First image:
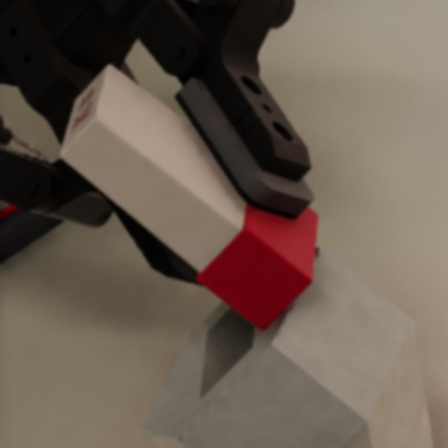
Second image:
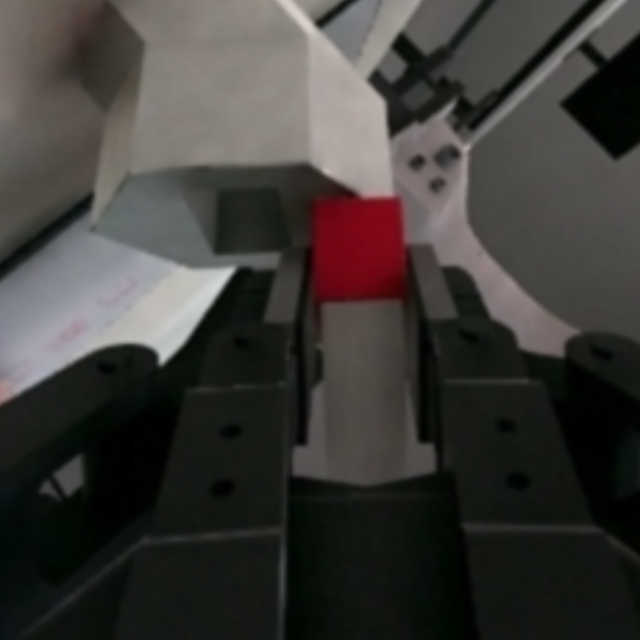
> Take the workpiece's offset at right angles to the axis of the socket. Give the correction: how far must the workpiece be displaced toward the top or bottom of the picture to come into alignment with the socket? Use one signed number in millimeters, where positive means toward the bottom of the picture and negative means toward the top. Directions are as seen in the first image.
+21.7 mm
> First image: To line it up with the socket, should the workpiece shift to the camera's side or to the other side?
the other side
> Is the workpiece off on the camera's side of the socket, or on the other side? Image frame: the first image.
the camera's side
